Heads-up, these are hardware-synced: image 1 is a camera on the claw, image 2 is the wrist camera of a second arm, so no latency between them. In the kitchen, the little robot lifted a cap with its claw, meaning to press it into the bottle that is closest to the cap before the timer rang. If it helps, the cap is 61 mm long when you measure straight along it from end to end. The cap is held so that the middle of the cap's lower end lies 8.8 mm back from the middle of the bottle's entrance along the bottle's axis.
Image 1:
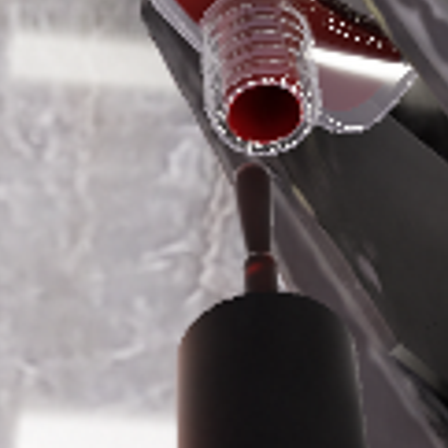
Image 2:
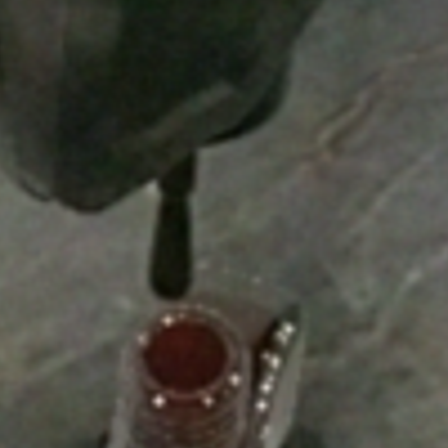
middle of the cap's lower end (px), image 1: (252, 174)
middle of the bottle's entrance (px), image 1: (264, 114)
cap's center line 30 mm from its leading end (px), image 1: (266, 404)
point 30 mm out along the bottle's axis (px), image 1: (281, 342)
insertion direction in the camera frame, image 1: [-0.07, -0.50, 0.86]
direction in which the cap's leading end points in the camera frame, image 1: [-0.06, -0.43, 0.90]
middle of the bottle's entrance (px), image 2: (185, 355)
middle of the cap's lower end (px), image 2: (169, 288)
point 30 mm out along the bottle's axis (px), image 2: (175, 130)
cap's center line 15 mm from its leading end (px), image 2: (175, 165)
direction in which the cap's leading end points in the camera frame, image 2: [-0.04, 0.52, 0.85]
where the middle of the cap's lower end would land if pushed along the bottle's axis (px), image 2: (173, 344)
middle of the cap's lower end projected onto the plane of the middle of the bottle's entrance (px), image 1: (248, 115)
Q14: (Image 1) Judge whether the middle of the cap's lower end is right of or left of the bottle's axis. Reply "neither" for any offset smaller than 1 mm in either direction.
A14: left
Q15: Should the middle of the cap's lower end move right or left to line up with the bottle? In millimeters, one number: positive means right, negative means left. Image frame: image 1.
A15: 2
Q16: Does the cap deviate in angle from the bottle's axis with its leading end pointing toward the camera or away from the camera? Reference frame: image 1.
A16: away
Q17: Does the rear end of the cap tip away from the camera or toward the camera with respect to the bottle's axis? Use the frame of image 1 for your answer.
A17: toward
